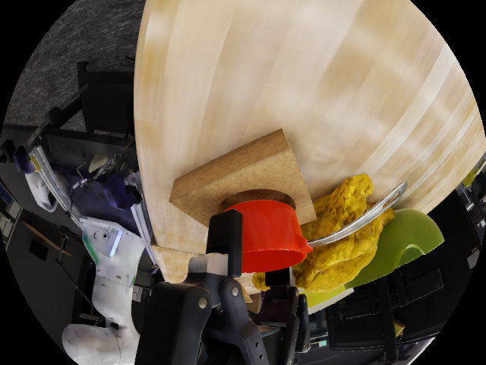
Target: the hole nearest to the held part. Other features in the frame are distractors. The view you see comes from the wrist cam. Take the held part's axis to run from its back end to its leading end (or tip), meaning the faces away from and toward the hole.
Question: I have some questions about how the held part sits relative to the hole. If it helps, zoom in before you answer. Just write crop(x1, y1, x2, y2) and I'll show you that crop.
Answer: crop(180, 140, 330, 290)
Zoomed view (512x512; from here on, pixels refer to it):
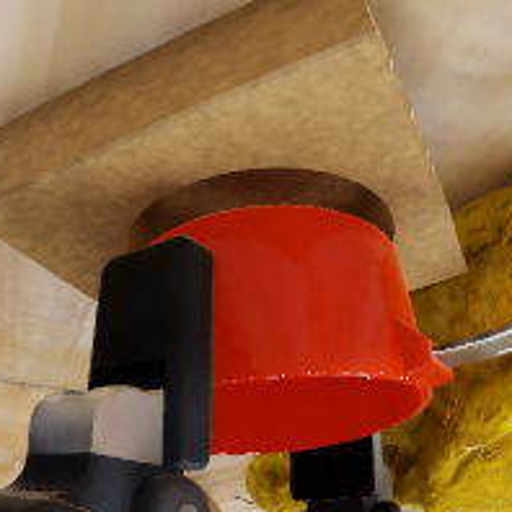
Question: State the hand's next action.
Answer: It's lined up and straight, so push it straight in.
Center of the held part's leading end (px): (263, 279)
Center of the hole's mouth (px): (260, 254)
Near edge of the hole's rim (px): (252, 168)
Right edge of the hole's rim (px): (393, 239)
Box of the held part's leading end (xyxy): [129, 200, 395, 332]
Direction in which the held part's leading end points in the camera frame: [-0.03, -0.75, 0.66]
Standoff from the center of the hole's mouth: 6.3 mm
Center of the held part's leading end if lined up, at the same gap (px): (263, 279)
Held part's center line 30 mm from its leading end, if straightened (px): (274, 410)
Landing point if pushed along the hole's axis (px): (261, 255)
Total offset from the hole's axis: 0.3 mm
